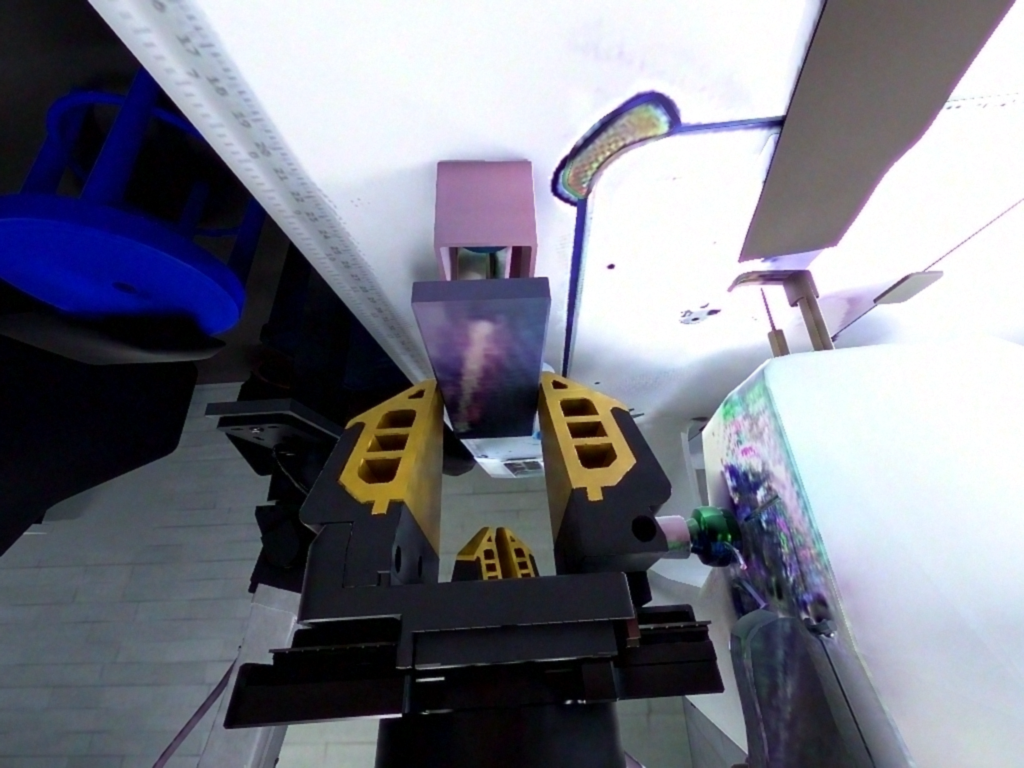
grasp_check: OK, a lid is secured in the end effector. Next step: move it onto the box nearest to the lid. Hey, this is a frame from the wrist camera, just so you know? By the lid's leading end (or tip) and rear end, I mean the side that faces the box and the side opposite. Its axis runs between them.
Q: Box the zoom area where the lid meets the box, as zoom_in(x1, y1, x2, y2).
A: zoom_in(340, 130, 740, 530)
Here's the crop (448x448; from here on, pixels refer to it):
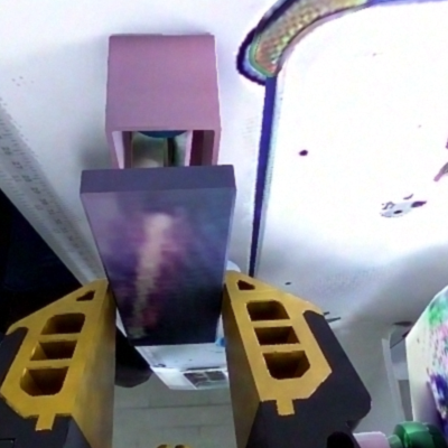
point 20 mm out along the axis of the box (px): [168, 260]
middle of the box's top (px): [167, 212]
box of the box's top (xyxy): [104, 125, 220, 263]
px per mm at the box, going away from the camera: 1.4
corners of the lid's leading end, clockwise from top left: [80, 170], [234, 164], [215, 326], [129, 330]
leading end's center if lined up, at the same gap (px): [168, 282]
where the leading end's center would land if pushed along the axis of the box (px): [166, 197]
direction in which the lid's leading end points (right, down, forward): [-0.05, -0.88, 0.48]
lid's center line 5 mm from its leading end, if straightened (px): [167, 284]
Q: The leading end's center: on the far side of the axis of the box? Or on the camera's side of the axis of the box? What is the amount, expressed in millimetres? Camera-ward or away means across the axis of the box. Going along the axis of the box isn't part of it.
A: 10 mm to the camera's side
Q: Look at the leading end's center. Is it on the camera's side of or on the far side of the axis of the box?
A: camera's side
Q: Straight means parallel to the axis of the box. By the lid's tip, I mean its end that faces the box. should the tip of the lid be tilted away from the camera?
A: no
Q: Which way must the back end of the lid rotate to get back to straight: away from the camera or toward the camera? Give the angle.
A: Away from the camera, 7°
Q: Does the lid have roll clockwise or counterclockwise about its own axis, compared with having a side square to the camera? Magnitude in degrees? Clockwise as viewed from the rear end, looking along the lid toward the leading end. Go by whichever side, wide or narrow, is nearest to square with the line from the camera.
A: 2° counterclockwise
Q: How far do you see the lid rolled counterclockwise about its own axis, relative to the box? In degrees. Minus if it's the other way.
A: 1
